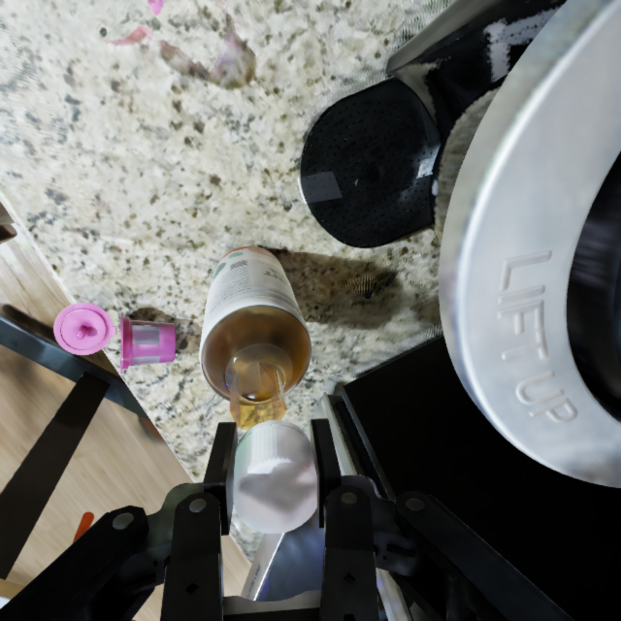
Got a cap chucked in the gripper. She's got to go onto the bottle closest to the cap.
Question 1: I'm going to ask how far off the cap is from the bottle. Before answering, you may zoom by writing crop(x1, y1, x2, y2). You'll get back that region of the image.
crop(160, 320, 390, 550)
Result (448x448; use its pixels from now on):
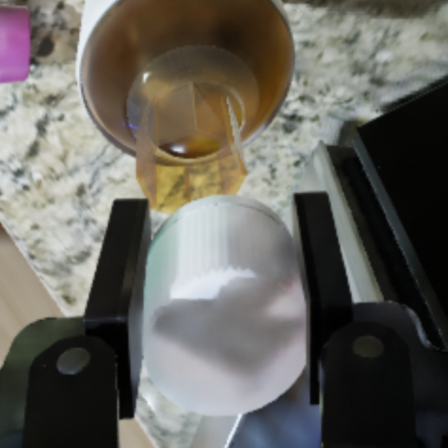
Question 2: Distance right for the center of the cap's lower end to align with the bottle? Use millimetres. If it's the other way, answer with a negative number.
-4.2
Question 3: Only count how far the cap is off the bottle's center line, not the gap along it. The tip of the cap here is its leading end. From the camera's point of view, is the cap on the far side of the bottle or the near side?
The far side
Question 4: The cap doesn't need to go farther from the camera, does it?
No, it doesn't.
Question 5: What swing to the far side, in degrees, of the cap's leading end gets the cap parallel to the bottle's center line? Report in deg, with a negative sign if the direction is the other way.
-7
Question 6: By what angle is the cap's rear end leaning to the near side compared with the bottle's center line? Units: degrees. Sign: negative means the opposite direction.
7
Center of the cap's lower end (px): (221, 261)
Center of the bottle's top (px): (192, 176)
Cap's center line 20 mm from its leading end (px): (229, 329)
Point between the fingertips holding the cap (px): (224, 228)
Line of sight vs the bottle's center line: 36°
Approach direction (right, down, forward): [-0.17, -0.36, 0.91]
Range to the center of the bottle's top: 18.6 cm
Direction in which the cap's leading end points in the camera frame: [-0.16, -0.26, 0.95]
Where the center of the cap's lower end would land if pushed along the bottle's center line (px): (211, 183)
